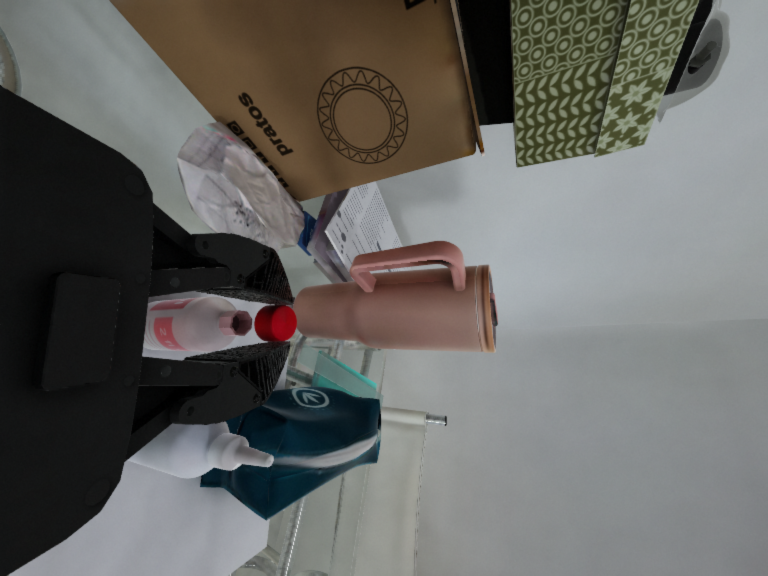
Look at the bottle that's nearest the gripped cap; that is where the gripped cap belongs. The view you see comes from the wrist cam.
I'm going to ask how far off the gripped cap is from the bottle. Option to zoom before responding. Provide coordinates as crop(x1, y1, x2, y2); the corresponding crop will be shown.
crop(190, 270, 290, 370)
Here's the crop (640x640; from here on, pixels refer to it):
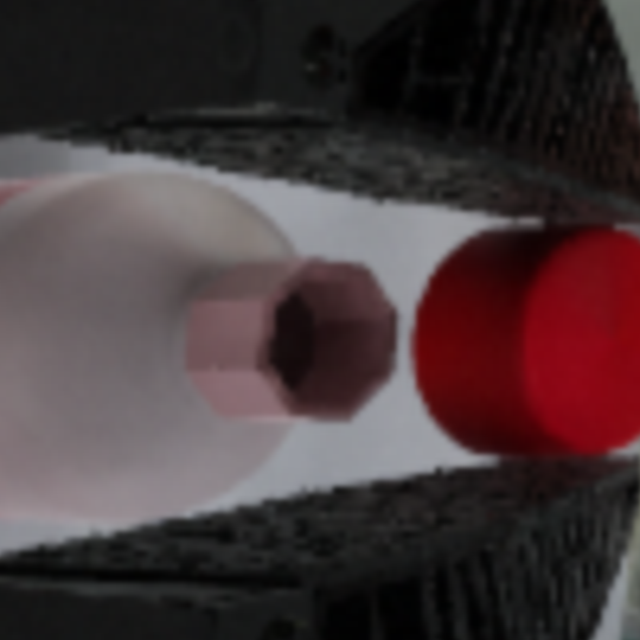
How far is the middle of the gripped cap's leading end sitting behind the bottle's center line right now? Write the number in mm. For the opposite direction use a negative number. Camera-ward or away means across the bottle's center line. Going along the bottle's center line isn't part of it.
-2.1
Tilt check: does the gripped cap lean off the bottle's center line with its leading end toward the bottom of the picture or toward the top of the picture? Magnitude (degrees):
0°
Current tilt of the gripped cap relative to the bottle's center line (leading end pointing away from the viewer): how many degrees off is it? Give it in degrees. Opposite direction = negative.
0
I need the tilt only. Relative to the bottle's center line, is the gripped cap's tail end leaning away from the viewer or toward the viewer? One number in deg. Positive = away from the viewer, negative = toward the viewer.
0
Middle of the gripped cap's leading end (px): [498, 341]
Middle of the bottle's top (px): [331, 339]
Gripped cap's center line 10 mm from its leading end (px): [571, 340]
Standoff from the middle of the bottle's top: 27.3 mm
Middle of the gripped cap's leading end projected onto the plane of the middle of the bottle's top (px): [314, 346]
